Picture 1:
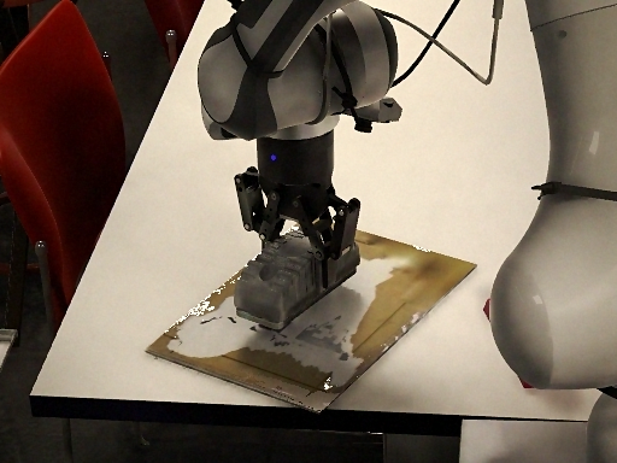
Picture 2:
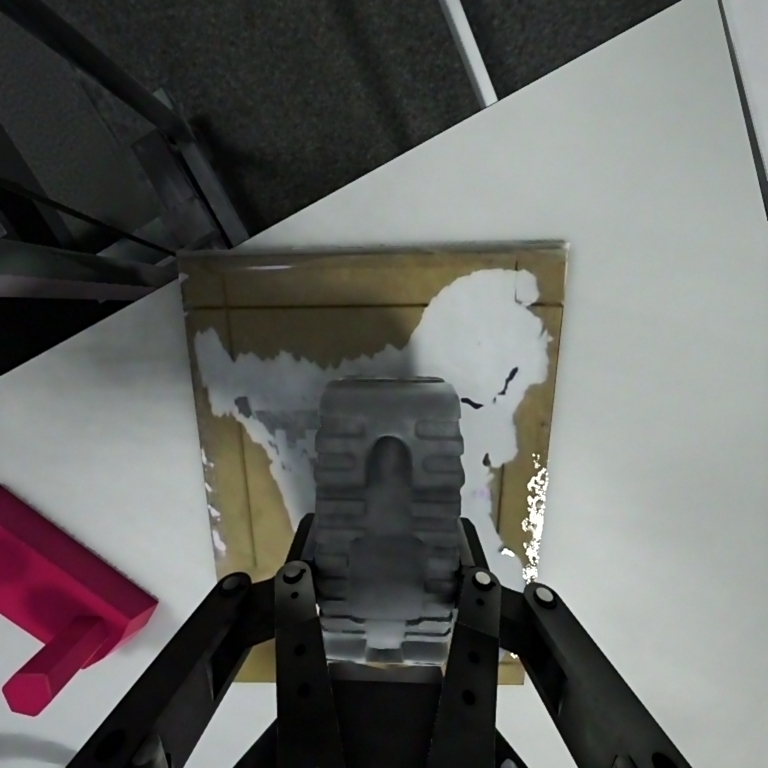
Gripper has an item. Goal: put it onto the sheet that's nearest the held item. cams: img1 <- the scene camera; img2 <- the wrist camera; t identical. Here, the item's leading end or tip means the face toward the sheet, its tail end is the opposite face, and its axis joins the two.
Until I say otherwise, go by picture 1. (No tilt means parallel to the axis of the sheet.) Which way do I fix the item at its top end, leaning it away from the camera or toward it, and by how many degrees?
Toward the camera, 3°
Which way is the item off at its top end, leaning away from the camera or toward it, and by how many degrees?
Away from the camera, 3°
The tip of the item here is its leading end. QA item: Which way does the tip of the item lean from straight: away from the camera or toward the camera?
The tip leans 3° toward the camera.
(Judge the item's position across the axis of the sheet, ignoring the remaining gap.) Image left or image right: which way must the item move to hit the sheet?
Image right
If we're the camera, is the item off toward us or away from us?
toward us
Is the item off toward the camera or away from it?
toward
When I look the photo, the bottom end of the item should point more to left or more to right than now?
right
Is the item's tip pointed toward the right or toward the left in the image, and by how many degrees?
Toward the left, 2°
